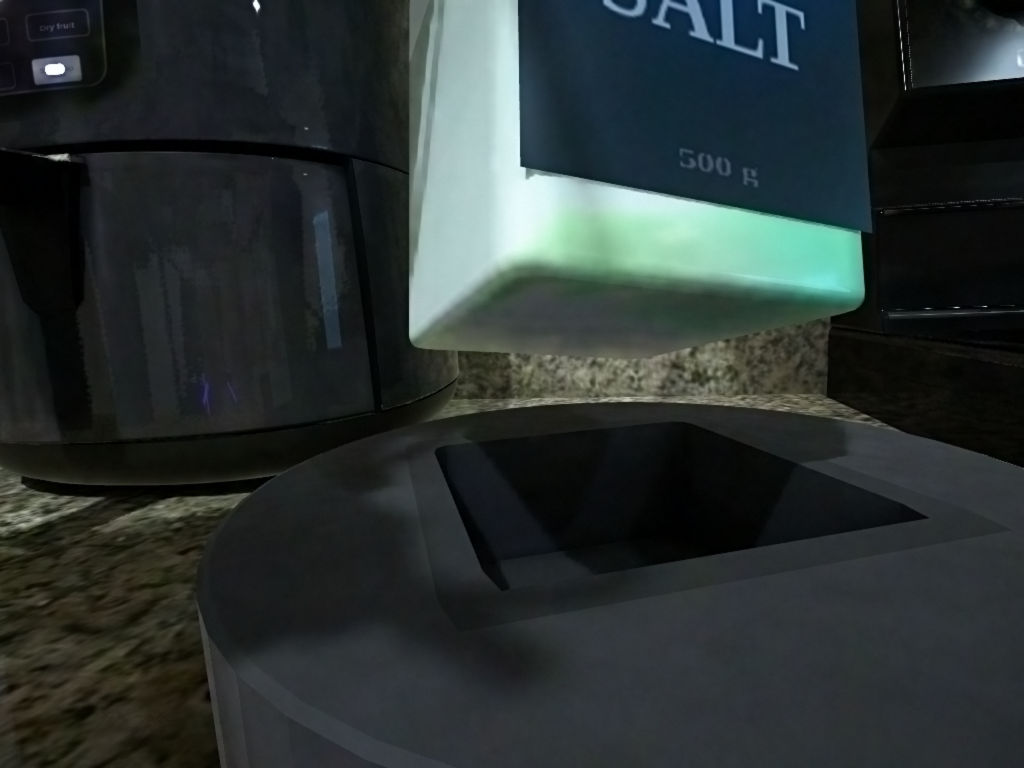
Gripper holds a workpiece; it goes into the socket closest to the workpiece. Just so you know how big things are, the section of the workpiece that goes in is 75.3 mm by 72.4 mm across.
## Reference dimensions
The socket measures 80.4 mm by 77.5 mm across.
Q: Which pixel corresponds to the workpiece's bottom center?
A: x=600, y=332
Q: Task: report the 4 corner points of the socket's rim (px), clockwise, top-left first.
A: x=432, y=446, x=682, y=419, x=936, y=516, x=490, y=594
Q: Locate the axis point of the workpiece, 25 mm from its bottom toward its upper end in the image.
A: x=598, y=222
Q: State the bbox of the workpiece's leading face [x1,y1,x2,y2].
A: [406, 267, 876, 360]
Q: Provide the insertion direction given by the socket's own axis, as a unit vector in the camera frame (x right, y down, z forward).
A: [0.05, 0.99, 0.16]
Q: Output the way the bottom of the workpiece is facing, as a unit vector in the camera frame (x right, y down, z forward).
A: [0.01, 1.00, -0.09]
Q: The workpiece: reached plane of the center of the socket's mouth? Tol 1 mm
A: no
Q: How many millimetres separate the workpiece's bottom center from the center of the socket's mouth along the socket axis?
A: 31 mm
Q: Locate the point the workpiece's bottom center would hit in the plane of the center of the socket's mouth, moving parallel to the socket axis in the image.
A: x=603, y=469
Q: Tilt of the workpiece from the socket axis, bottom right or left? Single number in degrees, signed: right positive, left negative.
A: +1
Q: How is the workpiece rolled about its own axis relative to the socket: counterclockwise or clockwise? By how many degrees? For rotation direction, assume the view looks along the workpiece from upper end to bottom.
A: 8 degrees counterclockwise
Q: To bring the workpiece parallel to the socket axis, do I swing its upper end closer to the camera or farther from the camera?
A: closer
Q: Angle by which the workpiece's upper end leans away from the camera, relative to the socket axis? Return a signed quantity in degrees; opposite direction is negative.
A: +15
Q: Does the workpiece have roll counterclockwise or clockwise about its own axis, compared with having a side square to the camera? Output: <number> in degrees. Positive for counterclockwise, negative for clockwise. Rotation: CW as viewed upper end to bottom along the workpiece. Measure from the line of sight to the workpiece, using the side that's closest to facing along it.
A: +31
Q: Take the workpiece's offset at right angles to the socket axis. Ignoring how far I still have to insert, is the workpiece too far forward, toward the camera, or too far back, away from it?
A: It's too far back.
